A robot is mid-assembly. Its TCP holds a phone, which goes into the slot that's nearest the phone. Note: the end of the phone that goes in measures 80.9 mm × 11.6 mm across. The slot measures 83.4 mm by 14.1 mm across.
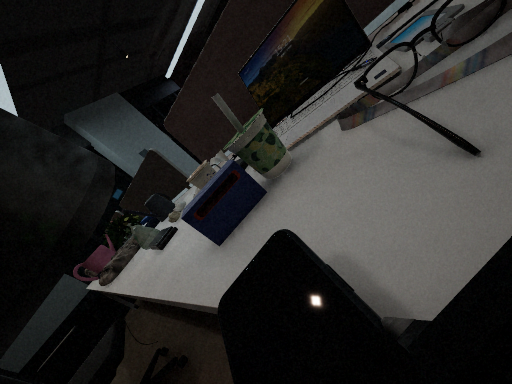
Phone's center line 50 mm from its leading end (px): [286, 331]
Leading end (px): [251, 265]
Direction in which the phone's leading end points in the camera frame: [-0.39, -0.37, 0.84]
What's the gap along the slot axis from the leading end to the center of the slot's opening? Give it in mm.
Hard to tell when looking along the axis: about 147 to 178 mm. A side view would help.
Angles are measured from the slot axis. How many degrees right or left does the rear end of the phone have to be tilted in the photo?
7° left.
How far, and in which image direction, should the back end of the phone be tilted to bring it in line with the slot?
7° to the left
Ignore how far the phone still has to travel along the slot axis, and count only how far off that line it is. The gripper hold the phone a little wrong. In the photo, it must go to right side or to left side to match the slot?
Left side
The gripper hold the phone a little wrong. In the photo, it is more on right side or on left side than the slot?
Right side
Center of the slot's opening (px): [217, 195]
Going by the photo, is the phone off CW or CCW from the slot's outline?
It's off 6° CCW.
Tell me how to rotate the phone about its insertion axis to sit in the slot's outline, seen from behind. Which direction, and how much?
Clockwise, 6 degrees
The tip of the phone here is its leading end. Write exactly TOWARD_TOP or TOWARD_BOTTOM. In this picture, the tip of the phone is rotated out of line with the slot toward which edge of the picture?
TOWARD_TOP
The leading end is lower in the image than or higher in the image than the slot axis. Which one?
Lower
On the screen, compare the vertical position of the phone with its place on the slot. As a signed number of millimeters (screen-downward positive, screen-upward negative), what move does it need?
-21.0 mm
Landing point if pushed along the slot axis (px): [222, 208]
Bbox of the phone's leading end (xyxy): [218, 228, 283, 300]
